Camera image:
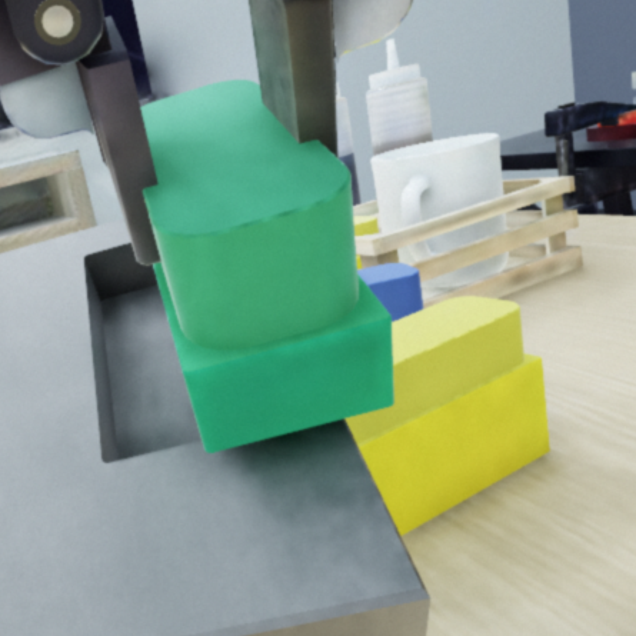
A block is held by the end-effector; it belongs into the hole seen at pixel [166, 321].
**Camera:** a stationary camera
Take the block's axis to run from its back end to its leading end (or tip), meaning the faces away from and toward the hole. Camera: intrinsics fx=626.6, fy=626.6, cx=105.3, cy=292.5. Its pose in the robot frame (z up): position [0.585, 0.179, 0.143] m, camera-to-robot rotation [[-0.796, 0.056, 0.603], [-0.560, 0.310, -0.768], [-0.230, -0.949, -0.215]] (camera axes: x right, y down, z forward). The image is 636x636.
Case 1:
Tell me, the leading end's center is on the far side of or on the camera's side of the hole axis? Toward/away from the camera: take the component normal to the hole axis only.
Camera's side
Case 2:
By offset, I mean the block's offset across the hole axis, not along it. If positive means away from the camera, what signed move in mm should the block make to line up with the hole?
+10.6 mm
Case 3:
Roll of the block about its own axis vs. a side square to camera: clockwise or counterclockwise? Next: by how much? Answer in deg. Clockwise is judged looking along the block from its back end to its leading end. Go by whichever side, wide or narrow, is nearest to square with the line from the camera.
9° counterclockwise
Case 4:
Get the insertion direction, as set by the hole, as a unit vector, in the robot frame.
[0.20, -0.41, -0.89]
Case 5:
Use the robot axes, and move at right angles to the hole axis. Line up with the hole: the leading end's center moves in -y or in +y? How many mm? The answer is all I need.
0.5 mm +y
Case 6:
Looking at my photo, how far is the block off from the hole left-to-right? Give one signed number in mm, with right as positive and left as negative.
+17.0 mm
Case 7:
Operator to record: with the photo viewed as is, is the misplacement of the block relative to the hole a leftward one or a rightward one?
Rightward
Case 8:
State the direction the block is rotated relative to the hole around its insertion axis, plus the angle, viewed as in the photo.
counterclockwise, 2°
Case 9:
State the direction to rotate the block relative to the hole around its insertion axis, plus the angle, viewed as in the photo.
clockwise, 2°
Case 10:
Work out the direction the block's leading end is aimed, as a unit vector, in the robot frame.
[0.15, -0.32, -0.93]
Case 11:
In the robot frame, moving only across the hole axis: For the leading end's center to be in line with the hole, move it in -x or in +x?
+x
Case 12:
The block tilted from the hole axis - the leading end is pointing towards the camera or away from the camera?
Towards
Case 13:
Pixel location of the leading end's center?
(248, 317)
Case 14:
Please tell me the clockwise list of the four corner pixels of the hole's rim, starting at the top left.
(83, 255), (211, 219), (289, 419), (102, 464)
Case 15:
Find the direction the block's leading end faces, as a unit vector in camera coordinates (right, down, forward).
[0.27, 0.79, 0.54]
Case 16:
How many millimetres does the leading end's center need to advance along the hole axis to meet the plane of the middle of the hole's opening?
5.6 mm
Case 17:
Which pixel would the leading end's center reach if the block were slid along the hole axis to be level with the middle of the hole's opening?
(251, 336)
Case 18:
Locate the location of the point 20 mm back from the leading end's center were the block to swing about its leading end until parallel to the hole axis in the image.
(233, 240)
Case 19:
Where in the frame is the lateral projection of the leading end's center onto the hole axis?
(160, 303)
